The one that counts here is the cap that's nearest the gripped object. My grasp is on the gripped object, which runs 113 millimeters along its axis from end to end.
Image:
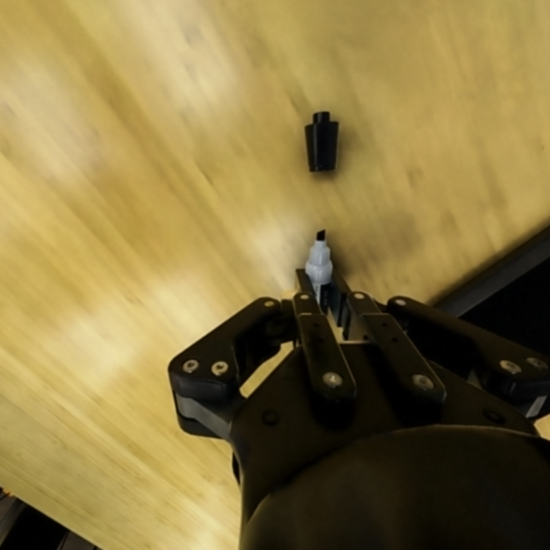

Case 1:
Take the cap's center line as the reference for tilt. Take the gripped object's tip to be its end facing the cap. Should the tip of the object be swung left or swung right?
It should be swung left.

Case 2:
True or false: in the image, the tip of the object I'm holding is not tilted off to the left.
True
